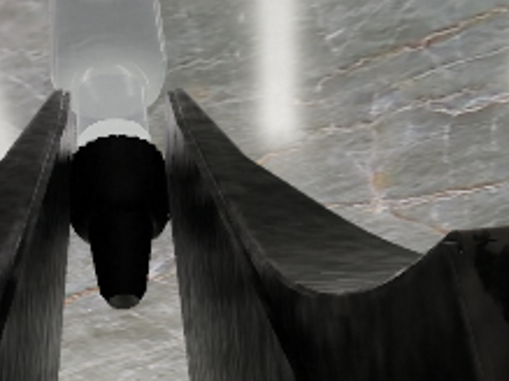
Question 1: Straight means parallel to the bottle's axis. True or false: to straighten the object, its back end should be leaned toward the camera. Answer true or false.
false

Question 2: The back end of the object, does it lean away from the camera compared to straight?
No

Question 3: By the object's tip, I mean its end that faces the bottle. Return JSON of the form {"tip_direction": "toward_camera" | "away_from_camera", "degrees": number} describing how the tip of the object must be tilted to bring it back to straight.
{"tip_direction": "toward_camera", "degrees": 2}

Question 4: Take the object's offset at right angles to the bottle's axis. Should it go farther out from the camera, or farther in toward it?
Farther in toward the camera, 1.8 mm.

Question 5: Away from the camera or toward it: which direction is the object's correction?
Toward the camera.
